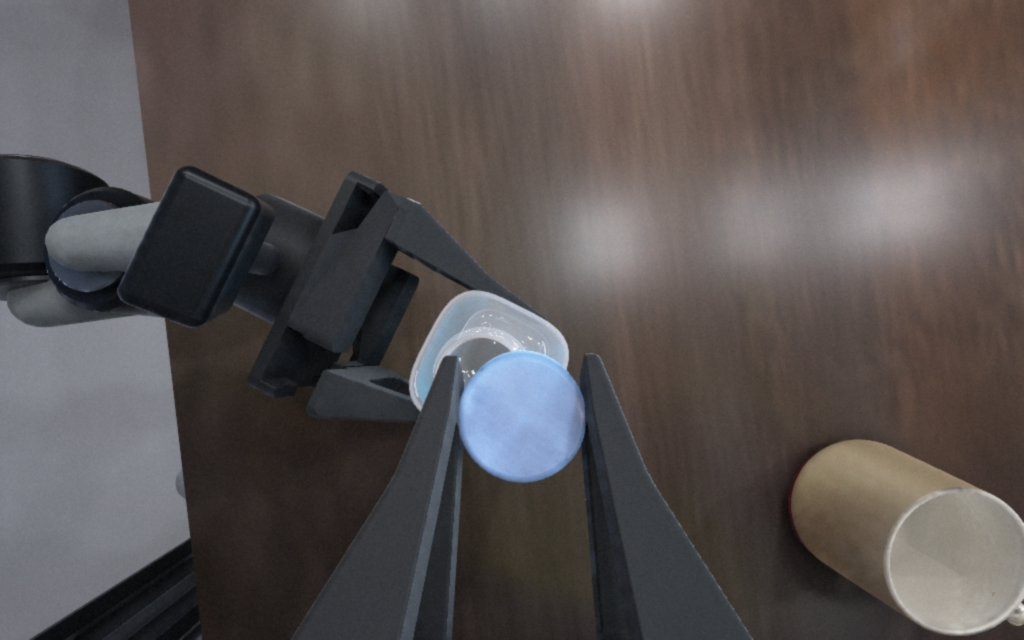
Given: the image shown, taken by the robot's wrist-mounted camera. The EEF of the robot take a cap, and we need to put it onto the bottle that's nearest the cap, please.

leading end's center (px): (522, 408)
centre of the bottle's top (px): (479, 381)
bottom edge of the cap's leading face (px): (522, 466)
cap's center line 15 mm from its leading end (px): (521, 418)
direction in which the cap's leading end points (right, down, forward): [0.03, 0.02, 1.00]
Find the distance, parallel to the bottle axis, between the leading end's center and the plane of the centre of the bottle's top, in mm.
Hard to tell when looking along the axis: about 9 to 25 mm. A look from the side would settle it.
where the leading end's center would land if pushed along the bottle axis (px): (521, 401)
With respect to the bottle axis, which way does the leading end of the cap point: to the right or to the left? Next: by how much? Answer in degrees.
right, 1°
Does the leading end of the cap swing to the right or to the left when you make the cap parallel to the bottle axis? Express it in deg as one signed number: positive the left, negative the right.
1
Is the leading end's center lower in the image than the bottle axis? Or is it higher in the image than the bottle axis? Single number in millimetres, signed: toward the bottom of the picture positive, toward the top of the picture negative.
6
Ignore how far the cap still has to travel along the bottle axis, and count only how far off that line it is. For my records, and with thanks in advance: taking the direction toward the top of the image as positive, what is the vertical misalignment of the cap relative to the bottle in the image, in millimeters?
-6 mm
